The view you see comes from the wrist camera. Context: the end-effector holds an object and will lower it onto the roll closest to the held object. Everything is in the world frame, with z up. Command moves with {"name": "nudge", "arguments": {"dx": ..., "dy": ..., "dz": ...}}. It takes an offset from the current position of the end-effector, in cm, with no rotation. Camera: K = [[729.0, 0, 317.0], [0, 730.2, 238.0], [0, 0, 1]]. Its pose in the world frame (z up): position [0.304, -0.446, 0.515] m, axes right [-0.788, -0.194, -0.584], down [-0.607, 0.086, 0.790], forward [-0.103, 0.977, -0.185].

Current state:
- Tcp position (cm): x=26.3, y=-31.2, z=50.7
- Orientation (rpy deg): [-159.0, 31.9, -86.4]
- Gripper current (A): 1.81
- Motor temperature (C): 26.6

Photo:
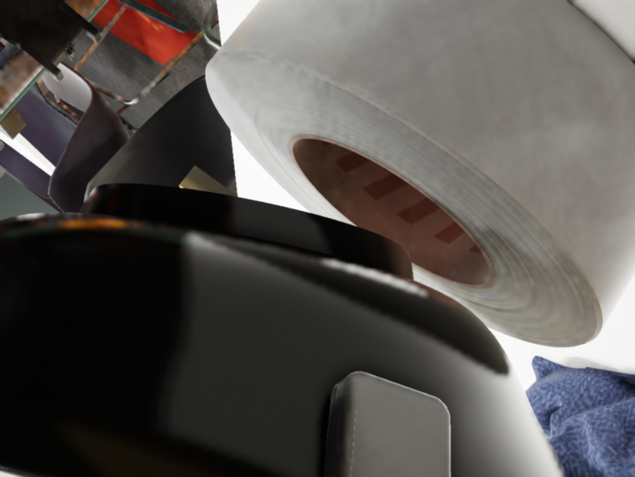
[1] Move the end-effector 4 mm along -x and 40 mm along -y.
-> {"name": "nudge", "arguments": {"dx": -0.4, "dy": -4.0, "dz": 0.0}}

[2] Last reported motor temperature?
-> 26.6 C
